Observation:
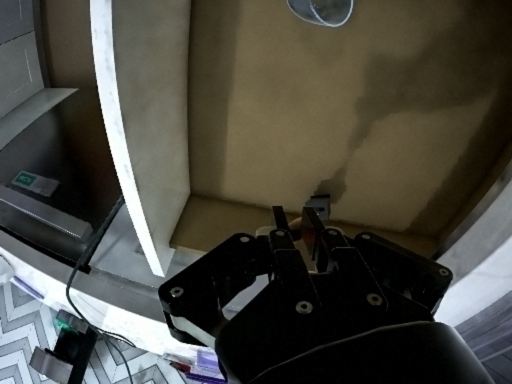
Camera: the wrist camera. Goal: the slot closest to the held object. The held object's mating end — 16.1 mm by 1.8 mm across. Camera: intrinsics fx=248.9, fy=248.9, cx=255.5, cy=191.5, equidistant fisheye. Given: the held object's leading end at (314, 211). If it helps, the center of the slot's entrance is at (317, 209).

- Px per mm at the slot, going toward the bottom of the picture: 0.8
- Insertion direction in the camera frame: [0.35, -0.06, 0.94]
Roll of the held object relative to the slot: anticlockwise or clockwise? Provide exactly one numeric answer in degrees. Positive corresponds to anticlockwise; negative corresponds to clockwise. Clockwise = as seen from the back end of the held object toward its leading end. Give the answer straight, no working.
0
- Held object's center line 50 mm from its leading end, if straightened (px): (309, 218)
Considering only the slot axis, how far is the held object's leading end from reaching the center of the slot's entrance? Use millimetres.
Can't tell exactly from nearly end-on: probably 0 to 32 mm. A look from the side would help.
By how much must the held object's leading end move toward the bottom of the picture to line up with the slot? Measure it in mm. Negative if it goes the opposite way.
-1.0
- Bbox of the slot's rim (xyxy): [309, 207, 324, 211]
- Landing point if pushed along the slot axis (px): (316, 210)
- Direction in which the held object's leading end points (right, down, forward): [0.36, -0.06, 0.93]
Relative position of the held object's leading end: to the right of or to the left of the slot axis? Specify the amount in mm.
Left, 1.2 mm
